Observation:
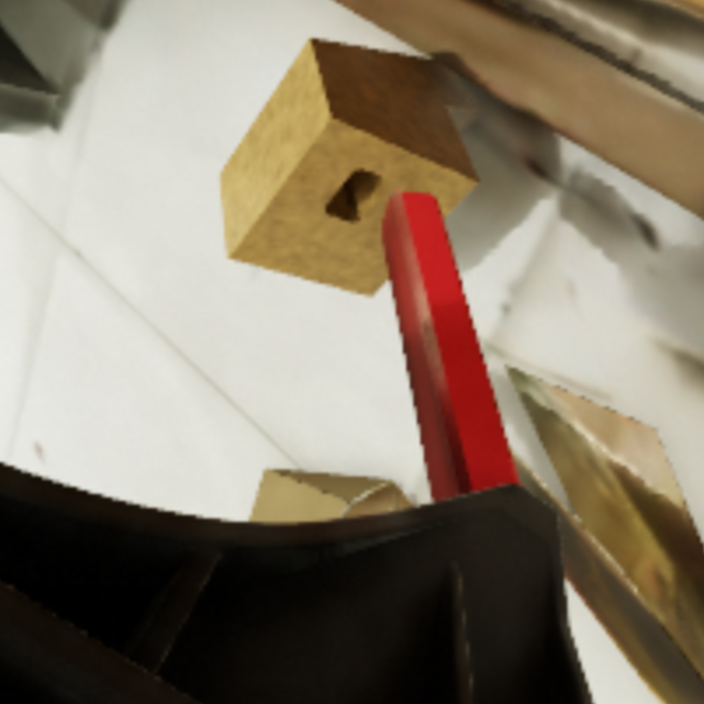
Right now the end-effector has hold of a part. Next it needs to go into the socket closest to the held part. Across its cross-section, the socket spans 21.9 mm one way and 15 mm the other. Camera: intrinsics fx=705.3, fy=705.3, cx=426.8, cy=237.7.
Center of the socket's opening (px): (357, 196)
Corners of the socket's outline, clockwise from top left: (356, 166), (393, 181), (357, 224), (320, 212)
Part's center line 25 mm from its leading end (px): (419, 264)
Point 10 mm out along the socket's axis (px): (363, 217)
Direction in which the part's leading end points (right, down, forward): [-0.17, -0.69, 0.70]
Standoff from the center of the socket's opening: 16.1 mm
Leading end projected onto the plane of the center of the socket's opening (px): (395, 173)
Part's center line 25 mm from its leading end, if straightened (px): (426, 265)
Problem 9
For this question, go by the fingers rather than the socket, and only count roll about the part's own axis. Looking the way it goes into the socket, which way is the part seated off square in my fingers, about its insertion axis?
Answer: Counterclockwise
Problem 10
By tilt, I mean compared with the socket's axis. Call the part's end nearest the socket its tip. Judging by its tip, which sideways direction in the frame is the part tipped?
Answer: Right
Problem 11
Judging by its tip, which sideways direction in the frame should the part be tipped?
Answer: Left
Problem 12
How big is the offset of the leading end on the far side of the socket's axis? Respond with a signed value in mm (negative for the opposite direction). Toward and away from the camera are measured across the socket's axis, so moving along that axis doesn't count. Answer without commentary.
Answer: -5.2
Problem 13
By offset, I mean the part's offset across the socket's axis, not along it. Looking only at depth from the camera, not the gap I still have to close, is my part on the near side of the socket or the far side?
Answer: It's on the near side.
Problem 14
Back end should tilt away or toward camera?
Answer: away
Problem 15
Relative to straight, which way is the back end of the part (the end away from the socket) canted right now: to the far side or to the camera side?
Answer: Camera side
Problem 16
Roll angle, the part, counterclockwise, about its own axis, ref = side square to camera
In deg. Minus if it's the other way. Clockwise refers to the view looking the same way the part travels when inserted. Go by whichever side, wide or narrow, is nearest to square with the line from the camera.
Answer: -24
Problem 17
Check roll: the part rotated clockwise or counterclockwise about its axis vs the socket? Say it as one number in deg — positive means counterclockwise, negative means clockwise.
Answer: 22
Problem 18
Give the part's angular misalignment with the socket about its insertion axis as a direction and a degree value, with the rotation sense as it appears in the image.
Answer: anticlockwise 22 deg
